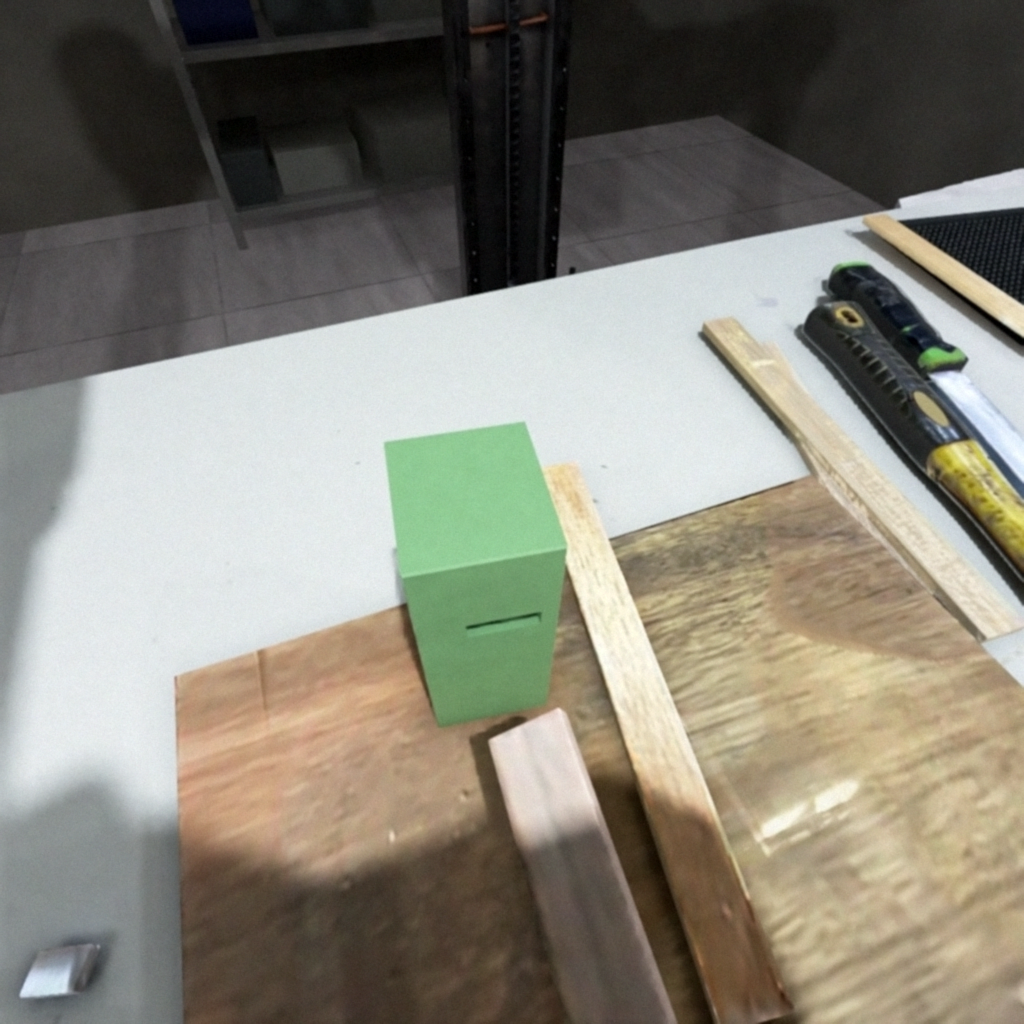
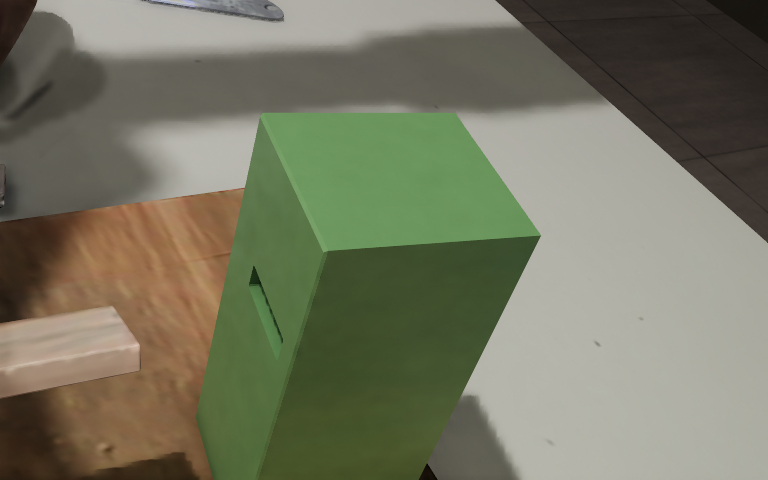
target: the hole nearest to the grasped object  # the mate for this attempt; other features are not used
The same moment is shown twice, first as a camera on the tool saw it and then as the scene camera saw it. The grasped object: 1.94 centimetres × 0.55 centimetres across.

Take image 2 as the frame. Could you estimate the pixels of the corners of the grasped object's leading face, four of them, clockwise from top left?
(113, 304), (140, 343), (142, 372), (114, 330)
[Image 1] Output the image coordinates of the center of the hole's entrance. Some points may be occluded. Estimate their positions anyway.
(504, 624)
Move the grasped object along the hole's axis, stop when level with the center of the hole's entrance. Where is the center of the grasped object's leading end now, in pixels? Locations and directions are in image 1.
(504, 630)
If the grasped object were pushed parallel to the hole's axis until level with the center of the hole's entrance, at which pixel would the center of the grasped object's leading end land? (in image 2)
(262, 322)
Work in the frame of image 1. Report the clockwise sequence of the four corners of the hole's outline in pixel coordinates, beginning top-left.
(465, 626), (541, 611), (540, 623), (466, 637)
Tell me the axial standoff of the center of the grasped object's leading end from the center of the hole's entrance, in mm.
26.1 mm
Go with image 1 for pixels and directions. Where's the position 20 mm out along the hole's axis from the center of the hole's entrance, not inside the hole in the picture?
(521, 696)
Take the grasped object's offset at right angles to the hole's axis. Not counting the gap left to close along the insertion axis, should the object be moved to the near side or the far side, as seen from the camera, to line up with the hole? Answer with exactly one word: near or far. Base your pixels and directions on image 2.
near
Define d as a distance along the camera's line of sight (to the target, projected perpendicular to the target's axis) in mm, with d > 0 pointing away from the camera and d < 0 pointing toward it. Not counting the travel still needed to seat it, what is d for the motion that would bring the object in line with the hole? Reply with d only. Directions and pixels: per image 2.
-2.3
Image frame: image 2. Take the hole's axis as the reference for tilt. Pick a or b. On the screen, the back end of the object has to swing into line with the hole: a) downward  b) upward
b
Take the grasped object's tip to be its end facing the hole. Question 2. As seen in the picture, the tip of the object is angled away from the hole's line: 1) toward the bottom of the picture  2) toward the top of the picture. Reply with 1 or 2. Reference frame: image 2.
2
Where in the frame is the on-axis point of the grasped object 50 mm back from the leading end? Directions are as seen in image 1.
(605, 977)
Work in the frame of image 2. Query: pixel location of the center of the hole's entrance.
(265, 312)
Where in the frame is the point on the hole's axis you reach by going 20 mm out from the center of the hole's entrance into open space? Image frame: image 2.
(162, 322)
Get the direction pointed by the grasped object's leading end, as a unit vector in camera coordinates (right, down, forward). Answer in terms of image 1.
[-0.29, -0.76, 0.59]
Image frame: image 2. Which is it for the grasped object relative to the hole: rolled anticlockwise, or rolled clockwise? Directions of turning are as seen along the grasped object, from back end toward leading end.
anticlockwise
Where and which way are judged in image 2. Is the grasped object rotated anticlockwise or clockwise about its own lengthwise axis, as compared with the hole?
anticlockwise
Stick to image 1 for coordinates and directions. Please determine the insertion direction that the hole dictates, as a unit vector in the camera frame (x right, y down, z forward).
[-0.22, -0.76, 0.62]
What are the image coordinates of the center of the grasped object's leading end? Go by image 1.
(526, 725)
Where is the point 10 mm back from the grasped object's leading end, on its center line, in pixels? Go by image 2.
(70, 346)
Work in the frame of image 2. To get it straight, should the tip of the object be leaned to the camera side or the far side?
Lean it 2° to the camera side.
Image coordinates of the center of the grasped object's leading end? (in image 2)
(127, 336)
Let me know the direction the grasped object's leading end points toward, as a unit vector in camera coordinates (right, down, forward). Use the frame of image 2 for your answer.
[0.87, -0.13, 0.48]
